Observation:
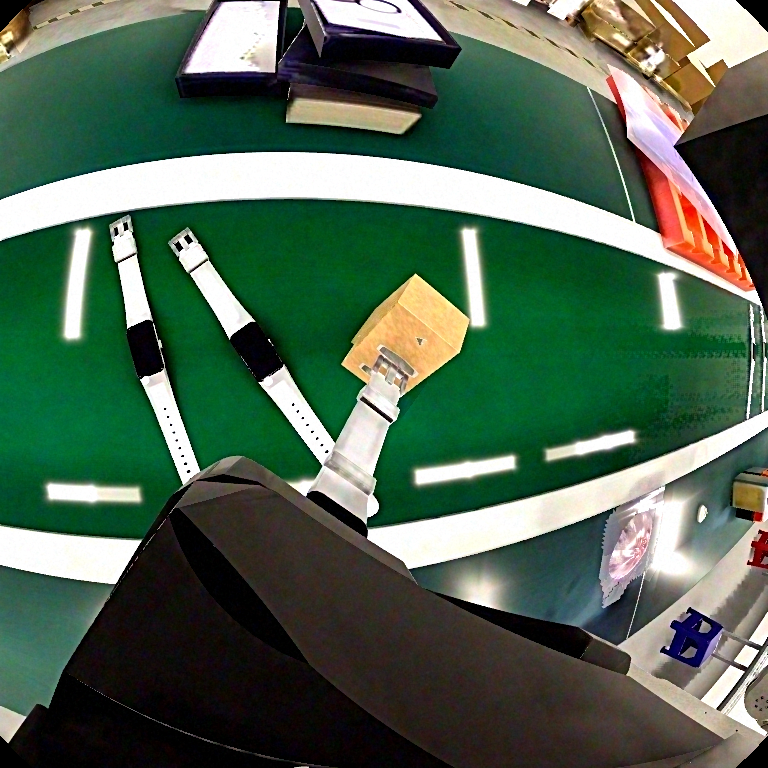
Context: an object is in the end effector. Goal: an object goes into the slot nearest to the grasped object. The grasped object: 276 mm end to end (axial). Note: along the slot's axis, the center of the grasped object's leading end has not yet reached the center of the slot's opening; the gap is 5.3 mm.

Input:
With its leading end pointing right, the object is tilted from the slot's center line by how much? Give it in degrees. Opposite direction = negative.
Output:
-1
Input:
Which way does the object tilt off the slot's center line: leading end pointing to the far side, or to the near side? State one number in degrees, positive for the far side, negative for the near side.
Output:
14
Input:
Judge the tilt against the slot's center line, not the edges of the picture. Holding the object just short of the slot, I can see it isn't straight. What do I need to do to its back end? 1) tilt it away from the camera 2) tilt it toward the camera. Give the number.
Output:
1
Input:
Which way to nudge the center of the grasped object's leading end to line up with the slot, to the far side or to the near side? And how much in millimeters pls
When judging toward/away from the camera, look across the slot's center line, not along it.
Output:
Far side, 0.5 mm
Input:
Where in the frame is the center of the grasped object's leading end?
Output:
[394, 365]
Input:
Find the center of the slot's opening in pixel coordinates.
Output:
[398, 360]
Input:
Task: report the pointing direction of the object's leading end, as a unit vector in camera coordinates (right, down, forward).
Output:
[0.25, -0.52, 0.82]
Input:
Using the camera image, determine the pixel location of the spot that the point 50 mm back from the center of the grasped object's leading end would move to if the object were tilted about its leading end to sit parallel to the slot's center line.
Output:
[358, 436]
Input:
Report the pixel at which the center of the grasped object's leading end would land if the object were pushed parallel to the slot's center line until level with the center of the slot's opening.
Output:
[397, 359]
